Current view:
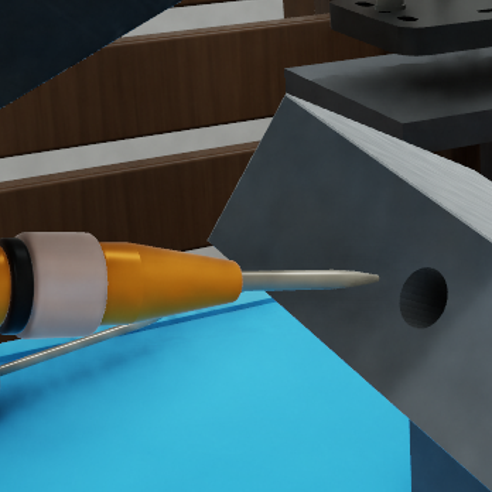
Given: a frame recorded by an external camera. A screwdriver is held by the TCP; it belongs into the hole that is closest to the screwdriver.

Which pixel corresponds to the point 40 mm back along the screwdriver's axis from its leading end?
(29, 285)
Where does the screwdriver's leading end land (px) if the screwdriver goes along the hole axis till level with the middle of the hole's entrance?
(415, 289)
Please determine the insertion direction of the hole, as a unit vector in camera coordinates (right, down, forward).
[0.59, 0.23, 0.77]
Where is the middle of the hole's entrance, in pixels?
(423, 298)
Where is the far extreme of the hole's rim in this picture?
(400, 291)
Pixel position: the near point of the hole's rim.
(446, 304)
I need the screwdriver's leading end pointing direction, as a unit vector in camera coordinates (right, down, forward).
[0.79, 0.02, 0.61]
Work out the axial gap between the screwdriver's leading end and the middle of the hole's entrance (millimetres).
6.8 mm
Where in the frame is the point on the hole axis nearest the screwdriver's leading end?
(385, 287)
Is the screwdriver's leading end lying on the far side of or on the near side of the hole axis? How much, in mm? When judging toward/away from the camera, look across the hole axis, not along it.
Far side, 1.6 mm
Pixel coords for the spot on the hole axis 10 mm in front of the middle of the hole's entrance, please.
(366, 282)
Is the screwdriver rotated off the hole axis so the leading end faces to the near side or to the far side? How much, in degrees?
Near side, 14 degrees
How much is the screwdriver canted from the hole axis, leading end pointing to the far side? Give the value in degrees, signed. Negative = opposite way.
-14
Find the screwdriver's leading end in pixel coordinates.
(377, 278)
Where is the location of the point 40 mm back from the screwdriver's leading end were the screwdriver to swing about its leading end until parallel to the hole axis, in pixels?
(94, 197)
